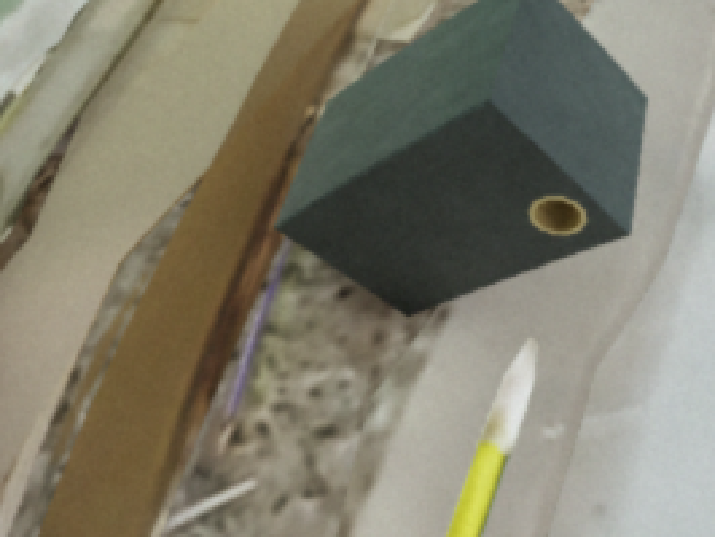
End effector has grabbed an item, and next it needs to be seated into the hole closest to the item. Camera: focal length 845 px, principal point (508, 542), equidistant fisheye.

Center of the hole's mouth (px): (557, 216)
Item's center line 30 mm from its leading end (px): (481, 484)
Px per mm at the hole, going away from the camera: 3.2
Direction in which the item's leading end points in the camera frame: [0.30, -0.90, 0.31]
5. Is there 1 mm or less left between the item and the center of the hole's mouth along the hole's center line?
No
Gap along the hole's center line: 27 mm
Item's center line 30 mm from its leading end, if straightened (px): (503, 491)
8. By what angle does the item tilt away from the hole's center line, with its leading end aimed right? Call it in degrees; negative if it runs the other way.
+7
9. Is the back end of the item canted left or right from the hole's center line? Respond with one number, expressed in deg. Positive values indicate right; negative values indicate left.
-7
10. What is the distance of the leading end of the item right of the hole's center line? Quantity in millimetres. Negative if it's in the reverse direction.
0
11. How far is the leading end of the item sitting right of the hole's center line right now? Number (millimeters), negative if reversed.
0
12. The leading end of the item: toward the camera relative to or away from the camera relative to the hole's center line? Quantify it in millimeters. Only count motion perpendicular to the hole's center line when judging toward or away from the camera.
Away, 5 mm
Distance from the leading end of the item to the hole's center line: 5 mm
